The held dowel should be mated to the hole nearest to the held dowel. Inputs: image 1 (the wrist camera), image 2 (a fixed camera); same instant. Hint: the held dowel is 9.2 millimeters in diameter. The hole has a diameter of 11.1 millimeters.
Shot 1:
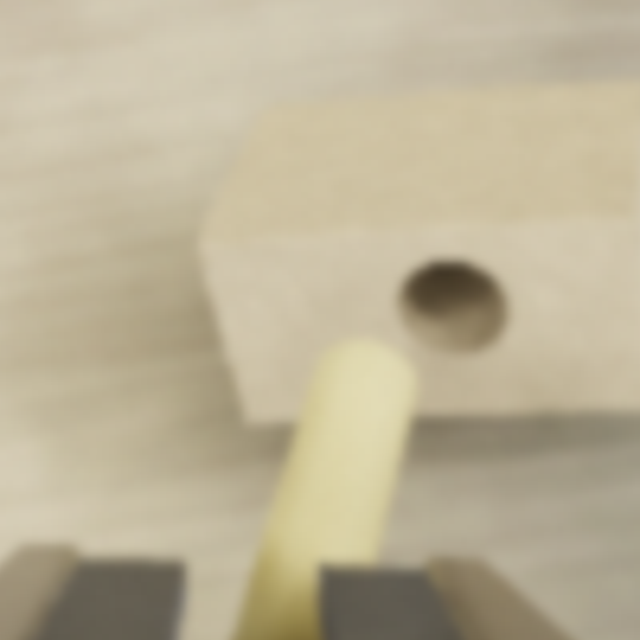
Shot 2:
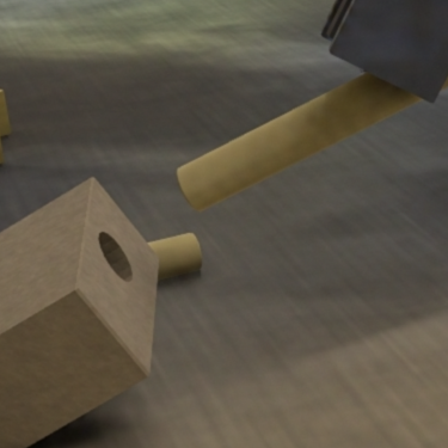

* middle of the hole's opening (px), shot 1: (453, 308)
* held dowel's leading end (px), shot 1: (367, 378)
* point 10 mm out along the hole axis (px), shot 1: (441, 361)
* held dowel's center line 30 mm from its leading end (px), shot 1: (301, 612)
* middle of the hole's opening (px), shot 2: (115, 256)
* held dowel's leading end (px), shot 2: (188, 190)
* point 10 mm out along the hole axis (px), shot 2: (157, 231)
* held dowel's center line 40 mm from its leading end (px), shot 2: (372, 97)
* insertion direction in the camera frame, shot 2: [-0.85, 0.49, 0.20]
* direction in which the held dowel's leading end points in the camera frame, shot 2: [-0.88, 0.43, 0.19]
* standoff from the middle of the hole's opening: 21 mm
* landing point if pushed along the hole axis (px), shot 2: (95, 245)
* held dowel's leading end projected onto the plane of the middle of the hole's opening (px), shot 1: (400, 259)
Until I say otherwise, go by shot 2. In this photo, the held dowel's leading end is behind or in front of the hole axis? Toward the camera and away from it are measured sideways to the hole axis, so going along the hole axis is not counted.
in front
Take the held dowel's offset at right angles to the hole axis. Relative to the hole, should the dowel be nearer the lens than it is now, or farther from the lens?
Farther
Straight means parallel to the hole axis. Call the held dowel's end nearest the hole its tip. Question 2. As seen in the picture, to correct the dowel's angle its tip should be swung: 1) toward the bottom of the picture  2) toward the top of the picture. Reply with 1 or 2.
1
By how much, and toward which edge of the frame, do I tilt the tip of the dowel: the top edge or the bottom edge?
4° toward the bottom edge
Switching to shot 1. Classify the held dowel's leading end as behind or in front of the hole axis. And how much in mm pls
in front, 4 mm
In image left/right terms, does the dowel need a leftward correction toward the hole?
No
